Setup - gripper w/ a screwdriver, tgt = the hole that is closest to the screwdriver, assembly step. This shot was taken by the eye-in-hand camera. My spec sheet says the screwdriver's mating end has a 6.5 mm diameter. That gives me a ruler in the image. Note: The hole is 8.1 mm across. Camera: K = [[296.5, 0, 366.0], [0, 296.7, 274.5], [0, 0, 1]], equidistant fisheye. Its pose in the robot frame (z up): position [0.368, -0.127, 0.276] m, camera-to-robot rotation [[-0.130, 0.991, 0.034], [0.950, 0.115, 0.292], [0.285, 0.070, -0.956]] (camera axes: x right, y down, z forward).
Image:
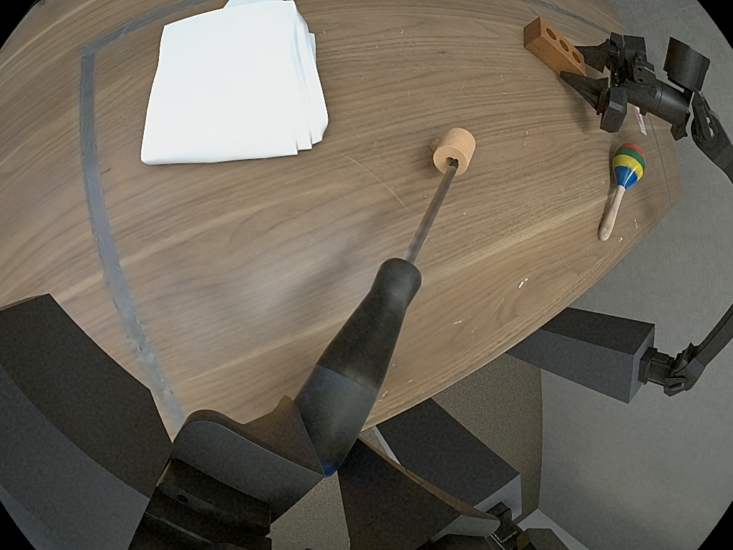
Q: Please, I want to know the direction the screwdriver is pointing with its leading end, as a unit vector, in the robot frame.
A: [-0.81, 0.47, -0.36]
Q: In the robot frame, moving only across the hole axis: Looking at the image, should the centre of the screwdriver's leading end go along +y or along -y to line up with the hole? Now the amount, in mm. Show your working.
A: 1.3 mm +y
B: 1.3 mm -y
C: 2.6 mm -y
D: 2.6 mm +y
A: Move right ≈ -3.9 mm, along [0.34, 0.87, 0.37]
Move to the far side ≈ 4.8 mm, along [0.49, 0.17, -0.85]
y: -3.9 × 0.87 + 4.8 × 0.17 = -2.6 mm
So: C
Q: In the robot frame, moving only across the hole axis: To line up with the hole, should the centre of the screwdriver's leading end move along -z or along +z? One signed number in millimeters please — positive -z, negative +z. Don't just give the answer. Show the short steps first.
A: Move right ≈ -3.9 mm, along [0.34, 0.87, 0.37]
Move to the far side ≈ 4.8 mm, along [0.49, 0.17, -0.85]
z: -3.9 × 0.37 + 4.8 × -0.85 = -5.5 mm
So: 5.5
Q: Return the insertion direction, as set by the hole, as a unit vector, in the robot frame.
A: [-0.80, 0.47, -0.37]
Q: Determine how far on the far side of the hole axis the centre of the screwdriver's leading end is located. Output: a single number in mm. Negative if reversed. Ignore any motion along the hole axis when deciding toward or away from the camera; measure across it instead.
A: -4.8
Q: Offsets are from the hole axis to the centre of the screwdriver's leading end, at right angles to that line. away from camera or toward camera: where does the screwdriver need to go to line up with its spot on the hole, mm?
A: away from camera, 4.8 mm
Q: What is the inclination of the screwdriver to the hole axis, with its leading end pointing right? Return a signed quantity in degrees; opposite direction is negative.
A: 0
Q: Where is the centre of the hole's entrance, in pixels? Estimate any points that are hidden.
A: [450, 161]
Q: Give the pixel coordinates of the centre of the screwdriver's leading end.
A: [456, 159]
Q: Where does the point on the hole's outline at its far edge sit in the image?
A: [448, 165]
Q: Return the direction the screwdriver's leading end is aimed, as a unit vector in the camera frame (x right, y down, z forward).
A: [0.44, -0.77, 0.46]
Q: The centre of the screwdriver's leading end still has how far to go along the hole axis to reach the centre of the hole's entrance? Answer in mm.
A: 0.9 mm
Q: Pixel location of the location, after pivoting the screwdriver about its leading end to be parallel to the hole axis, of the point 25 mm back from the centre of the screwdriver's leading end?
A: [448, 178]
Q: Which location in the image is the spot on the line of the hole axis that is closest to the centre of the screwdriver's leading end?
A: [449, 162]
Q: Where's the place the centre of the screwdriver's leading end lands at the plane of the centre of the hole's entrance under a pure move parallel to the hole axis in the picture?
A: [456, 159]
